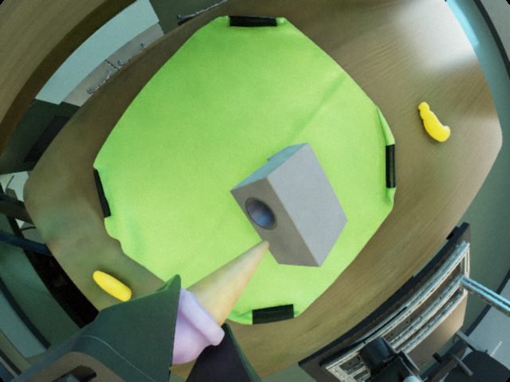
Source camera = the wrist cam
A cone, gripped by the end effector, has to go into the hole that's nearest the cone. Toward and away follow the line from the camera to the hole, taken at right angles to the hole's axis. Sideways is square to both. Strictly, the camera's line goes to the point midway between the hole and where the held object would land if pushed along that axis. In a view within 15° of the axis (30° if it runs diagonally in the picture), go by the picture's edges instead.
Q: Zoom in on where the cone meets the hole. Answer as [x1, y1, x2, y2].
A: [140, 150, 330, 340]
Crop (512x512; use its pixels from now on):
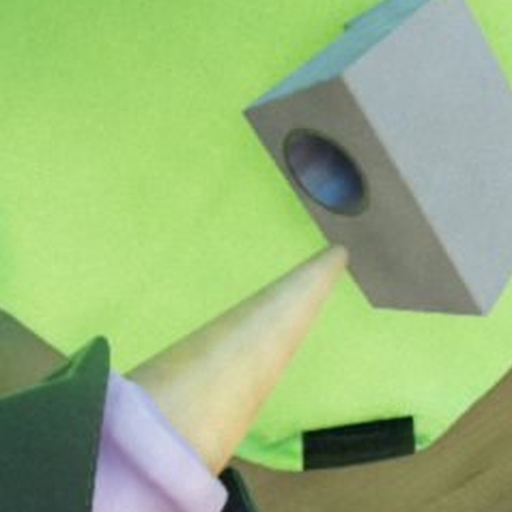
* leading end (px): (343, 247)
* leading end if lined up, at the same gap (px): (300, 197)
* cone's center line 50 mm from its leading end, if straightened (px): (190, 406)
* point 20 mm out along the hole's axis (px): (269, 226)
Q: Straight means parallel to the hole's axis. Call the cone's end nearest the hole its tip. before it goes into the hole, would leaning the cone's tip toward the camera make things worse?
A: yes
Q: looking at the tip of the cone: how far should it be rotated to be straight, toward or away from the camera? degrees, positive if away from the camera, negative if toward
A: +5.5°
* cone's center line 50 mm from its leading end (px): (186, 405)
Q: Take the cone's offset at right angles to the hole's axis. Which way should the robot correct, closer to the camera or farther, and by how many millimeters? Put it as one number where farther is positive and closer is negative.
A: -3.0 mm
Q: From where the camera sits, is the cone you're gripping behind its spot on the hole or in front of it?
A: Behind
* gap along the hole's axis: 9.2 mm
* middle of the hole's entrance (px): (324, 173)
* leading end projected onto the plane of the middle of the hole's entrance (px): (366, 222)
